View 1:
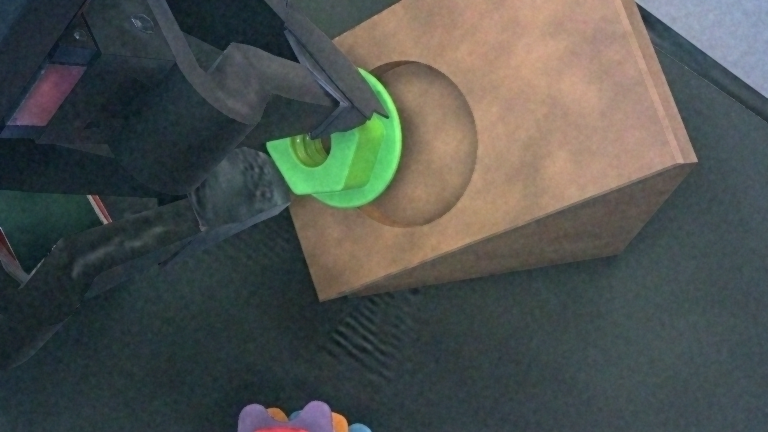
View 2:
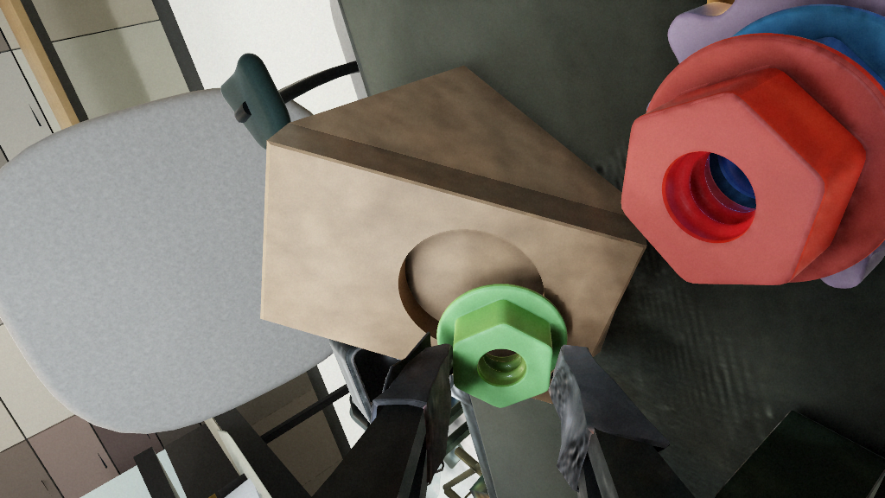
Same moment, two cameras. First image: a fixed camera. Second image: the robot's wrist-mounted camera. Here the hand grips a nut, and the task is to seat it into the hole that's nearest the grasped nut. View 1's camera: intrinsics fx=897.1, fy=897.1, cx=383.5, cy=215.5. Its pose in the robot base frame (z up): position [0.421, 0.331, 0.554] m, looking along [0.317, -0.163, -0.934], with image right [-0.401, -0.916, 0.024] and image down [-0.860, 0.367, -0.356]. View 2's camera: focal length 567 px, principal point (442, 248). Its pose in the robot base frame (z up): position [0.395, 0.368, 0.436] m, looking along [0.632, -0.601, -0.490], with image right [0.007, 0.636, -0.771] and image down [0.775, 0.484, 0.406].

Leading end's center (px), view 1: (343, 136)
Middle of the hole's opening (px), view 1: (401, 144)
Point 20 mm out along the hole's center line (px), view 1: (356, 145)
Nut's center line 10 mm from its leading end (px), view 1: (317, 139)
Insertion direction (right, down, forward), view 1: [0.51, -0.07, 0.86]
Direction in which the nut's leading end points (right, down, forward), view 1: [0.57, -0.16, 0.81]
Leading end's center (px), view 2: (501, 335)
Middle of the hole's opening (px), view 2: (469, 293)
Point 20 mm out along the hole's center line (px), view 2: (457, 341)
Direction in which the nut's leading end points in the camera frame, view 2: [0.08, -0.49, 0.87]
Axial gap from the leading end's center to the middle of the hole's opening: 5 mm
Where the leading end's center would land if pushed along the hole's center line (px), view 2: (503, 323)
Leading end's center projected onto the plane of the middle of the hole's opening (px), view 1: (355, 136)

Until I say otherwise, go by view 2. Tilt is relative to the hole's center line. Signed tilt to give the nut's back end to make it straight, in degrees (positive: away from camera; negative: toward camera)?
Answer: +3°

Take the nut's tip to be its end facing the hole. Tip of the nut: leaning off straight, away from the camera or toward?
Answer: Away

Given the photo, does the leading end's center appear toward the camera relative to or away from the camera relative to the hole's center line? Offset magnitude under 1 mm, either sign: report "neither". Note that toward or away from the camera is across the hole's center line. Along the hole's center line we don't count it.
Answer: Away

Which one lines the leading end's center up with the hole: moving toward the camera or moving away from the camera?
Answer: Toward

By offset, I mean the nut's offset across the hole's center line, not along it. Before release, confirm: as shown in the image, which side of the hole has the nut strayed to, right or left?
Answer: Right

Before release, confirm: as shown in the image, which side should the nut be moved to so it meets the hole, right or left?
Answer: Left

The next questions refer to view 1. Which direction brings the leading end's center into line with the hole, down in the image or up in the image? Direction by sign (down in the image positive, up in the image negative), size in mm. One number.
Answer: +2

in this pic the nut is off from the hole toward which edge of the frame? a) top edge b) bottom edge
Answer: a
